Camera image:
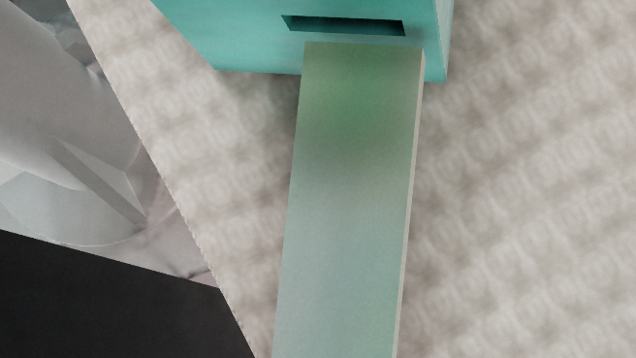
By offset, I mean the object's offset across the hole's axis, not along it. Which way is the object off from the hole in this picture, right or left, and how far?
Right, 4.5 mm

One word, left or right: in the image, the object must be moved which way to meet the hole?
left

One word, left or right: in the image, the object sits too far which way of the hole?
right
